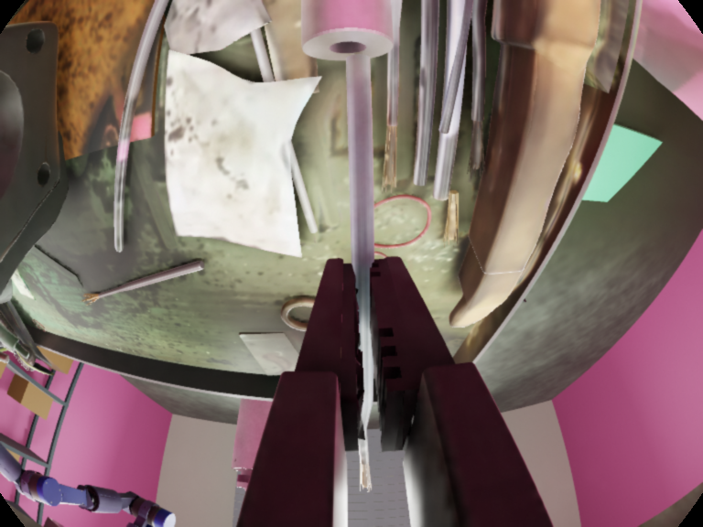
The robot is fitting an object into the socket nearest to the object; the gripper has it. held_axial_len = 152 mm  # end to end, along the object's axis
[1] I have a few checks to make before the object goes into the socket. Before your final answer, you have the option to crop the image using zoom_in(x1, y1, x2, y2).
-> zoom_in(280, 0, 460, 180)
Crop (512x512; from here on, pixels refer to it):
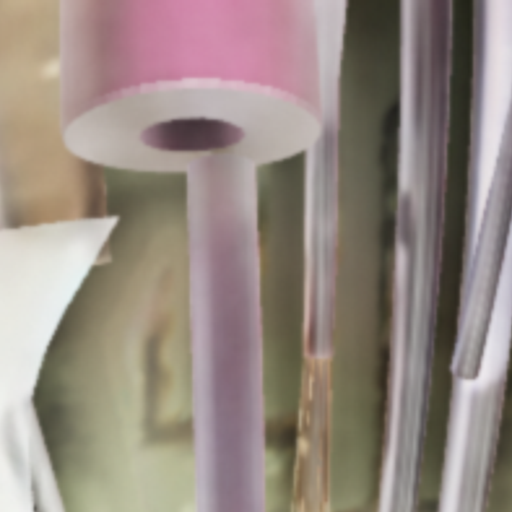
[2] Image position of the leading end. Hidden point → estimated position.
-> x=220, y=164
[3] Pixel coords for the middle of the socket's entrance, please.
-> x=192, y=135
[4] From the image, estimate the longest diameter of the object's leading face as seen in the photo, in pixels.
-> 68 px
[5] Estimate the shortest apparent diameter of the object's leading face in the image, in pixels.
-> 21 px
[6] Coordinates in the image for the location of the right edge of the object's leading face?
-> x=254, y=164
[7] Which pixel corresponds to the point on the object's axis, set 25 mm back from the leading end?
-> x=232, y=497
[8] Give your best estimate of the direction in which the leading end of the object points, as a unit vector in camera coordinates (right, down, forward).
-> [-0.03, -0.93, -0.36]
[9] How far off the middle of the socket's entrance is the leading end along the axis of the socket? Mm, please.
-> 2 mm
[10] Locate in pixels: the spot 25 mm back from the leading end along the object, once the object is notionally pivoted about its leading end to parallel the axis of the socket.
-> x=232, y=497
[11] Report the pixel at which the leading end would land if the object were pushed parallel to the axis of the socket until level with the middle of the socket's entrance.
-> x=220, y=142
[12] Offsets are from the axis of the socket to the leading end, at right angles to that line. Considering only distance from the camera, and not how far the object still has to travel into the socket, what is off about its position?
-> It is too far from the camera
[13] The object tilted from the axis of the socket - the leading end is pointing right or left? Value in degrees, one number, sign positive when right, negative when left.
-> 0
